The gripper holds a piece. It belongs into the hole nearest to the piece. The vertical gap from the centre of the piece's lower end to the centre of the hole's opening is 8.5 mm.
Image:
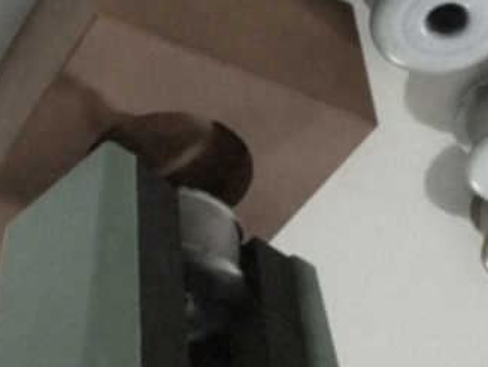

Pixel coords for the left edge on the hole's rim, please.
(82, 176)
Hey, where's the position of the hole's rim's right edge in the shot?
(253, 171)
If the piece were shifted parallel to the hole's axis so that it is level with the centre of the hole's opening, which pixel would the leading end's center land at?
(163, 190)
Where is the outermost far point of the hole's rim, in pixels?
(169, 229)
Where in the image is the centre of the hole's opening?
(168, 173)
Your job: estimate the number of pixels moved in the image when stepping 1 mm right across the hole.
7.0
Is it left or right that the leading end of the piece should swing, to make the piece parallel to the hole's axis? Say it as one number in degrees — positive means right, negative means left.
0
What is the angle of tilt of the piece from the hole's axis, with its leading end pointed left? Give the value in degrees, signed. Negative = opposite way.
0
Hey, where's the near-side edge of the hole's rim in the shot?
(166, 111)
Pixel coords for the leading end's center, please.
(164, 235)
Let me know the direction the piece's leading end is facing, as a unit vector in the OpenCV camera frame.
[-0.02, -0.70, 0.71]
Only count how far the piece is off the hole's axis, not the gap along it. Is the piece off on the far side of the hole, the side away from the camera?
Yes
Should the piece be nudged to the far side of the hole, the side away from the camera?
No
